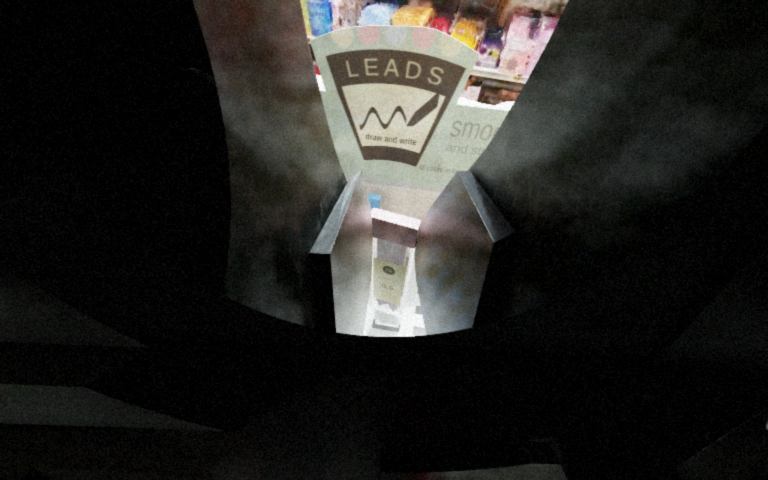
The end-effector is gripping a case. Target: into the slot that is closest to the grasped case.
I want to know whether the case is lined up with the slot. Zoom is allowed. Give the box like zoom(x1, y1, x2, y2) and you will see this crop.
zoom(320, 250, 430, 360)
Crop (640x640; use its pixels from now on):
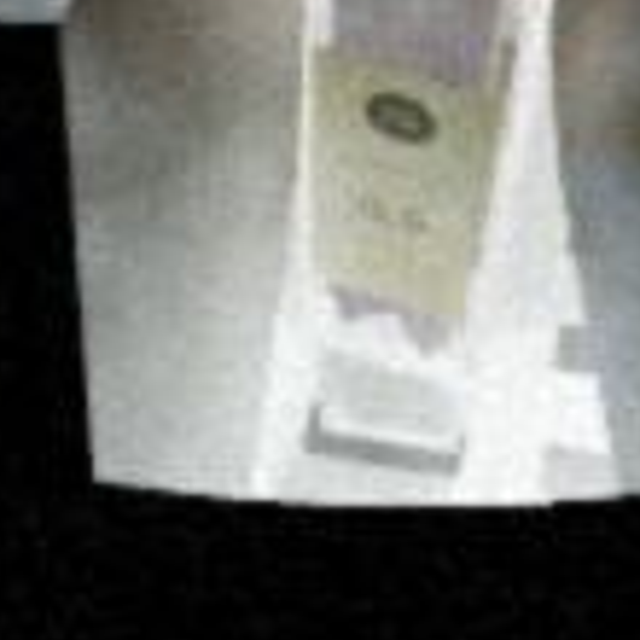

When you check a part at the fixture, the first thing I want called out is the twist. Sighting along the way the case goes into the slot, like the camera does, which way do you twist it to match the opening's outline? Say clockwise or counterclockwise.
counterclockwise

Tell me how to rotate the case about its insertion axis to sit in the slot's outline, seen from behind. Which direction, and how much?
Counterclockwise, 9 degrees

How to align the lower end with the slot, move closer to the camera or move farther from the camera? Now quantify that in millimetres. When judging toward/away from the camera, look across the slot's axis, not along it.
closer, 0.2 mm

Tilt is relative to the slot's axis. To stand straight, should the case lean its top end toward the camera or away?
toward

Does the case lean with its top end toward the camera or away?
away

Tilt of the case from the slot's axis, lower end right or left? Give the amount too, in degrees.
left, 1 degree

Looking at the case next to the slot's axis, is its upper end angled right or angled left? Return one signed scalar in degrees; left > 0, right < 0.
-1
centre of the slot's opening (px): (384, 440)
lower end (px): (388, 343)
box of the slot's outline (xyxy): [303, 403, 465, 477]
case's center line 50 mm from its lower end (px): (415, 40)
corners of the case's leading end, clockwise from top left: (309, 289), (486, 348), (470, 399), (290, 338)
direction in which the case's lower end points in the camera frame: [-0.03, 0.63, 0.78]
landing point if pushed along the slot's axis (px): (381, 438)
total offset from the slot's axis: 0.4 mm
